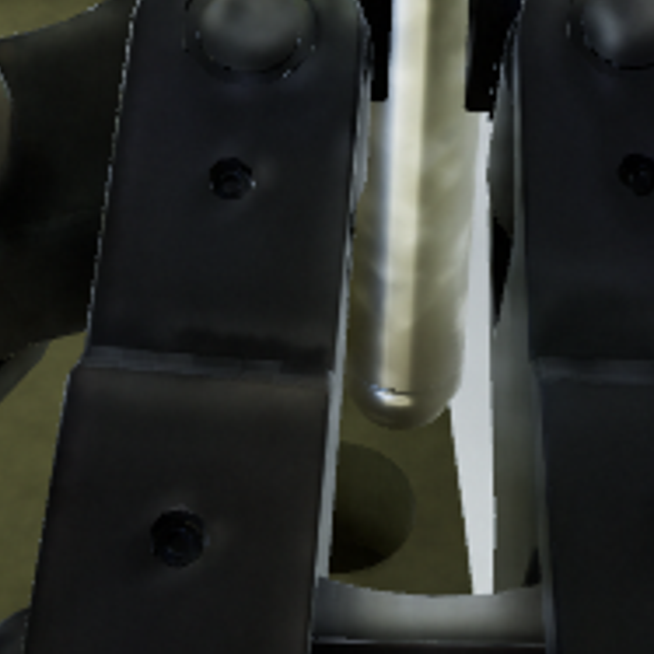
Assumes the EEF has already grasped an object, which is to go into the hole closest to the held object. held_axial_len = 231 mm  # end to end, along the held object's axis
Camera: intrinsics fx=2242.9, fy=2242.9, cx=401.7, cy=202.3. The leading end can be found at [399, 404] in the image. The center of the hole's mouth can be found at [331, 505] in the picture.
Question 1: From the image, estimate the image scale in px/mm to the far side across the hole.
8.4
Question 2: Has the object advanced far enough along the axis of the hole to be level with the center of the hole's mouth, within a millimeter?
no
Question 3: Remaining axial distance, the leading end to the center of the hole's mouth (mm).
10.4 mm
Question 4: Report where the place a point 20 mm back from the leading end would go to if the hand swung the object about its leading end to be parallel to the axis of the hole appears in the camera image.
[404, 237]
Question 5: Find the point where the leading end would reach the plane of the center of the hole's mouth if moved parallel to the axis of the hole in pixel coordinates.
[396, 482]
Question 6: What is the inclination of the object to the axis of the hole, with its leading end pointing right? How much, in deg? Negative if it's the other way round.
-1
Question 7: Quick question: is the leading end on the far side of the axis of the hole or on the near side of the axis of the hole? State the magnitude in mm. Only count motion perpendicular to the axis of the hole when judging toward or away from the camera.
2.9 mm to the far side
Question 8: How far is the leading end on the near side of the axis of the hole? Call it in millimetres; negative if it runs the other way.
-2.9
